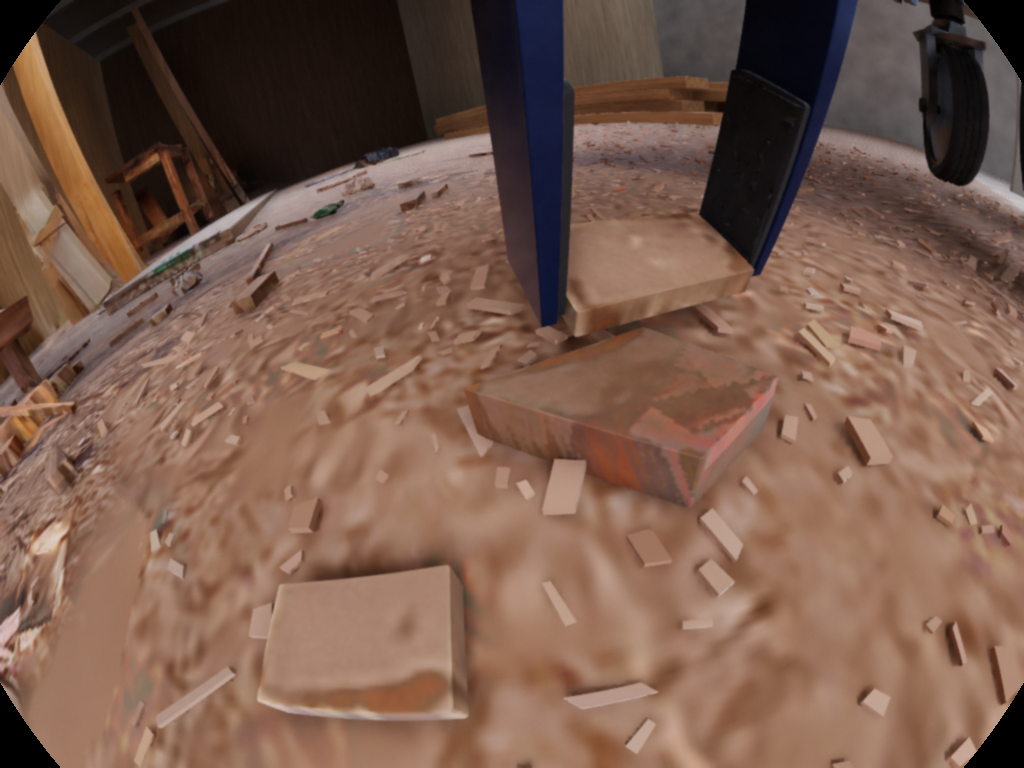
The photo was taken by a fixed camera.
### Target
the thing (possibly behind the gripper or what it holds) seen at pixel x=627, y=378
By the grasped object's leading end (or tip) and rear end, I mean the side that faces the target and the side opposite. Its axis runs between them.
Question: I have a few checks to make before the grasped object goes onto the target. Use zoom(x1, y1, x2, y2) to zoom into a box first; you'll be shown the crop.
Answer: zoom(350, 130, 860, 640)
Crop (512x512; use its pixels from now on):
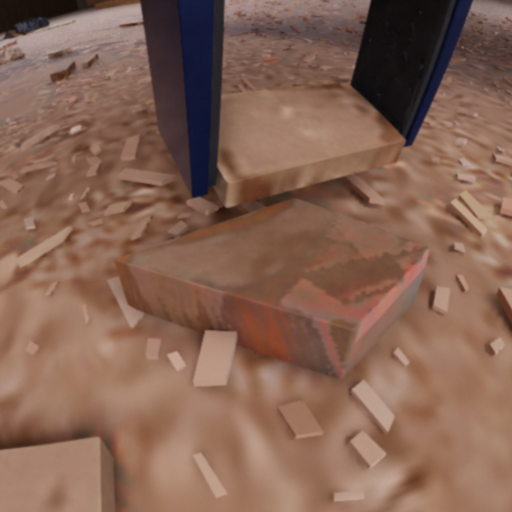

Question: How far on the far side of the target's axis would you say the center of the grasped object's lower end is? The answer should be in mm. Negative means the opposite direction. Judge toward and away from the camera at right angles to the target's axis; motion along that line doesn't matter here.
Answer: 41

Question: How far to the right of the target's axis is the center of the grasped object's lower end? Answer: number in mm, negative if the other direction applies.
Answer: 3

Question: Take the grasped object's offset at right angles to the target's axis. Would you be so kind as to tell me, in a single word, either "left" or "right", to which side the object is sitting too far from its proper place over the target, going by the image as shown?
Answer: right

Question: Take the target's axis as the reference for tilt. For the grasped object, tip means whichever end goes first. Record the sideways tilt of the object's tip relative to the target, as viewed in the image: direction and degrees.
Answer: Left, 10°

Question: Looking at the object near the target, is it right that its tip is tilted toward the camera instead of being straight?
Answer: No

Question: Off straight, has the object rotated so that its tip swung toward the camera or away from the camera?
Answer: Away from the camera

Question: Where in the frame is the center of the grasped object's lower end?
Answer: (290, 140)

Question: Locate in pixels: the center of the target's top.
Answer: (278, 249)

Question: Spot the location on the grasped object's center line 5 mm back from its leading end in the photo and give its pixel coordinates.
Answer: (293, 126)

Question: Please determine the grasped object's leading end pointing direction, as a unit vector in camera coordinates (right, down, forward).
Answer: [0.06, 0.58, 0.81]

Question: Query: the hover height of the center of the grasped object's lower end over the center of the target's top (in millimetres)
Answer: 6 mm

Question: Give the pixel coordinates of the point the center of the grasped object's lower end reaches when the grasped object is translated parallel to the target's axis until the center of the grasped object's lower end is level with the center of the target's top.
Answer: (290, 159)

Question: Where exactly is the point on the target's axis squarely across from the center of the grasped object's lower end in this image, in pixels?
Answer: (278, 224)
